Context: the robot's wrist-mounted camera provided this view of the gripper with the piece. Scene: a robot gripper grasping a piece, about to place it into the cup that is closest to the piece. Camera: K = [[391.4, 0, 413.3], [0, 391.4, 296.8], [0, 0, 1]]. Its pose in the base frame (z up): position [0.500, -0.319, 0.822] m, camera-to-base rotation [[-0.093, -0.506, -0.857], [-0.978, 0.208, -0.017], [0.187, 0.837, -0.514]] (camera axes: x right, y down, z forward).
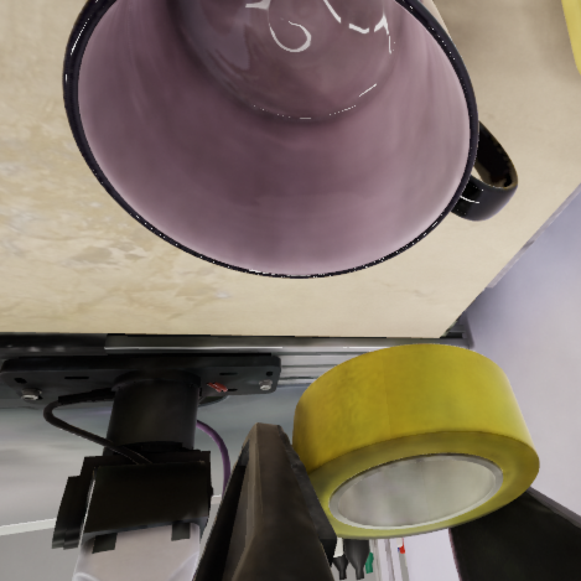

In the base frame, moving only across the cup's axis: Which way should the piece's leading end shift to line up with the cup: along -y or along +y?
+y

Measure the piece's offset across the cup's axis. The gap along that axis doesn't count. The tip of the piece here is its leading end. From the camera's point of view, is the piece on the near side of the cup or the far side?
The far side.

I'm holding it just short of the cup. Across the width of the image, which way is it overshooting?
To the right.

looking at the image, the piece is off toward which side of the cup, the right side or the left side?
the right side

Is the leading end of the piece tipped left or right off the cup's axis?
Right

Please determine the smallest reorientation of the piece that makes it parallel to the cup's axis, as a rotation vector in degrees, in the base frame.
[0, -15, 0]

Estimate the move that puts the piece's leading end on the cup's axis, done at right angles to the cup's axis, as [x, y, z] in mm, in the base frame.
[22.3, 13.3, 0.0]

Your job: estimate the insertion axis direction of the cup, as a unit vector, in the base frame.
[0.00, 0.00, -1.00]

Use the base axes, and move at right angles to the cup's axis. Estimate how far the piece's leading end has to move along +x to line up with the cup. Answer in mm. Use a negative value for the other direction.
22

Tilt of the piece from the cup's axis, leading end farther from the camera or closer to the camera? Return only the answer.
Farther

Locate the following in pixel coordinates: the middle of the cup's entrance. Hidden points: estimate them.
(301, 169)

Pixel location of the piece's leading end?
(405, 413)

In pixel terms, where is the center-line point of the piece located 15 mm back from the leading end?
(416, 482)

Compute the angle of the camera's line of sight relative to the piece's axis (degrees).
60°

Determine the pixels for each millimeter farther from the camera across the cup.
3.3

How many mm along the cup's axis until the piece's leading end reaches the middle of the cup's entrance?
58 mm

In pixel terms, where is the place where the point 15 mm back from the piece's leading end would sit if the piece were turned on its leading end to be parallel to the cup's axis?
(418, 487)

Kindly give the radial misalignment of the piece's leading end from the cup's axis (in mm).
26 mm
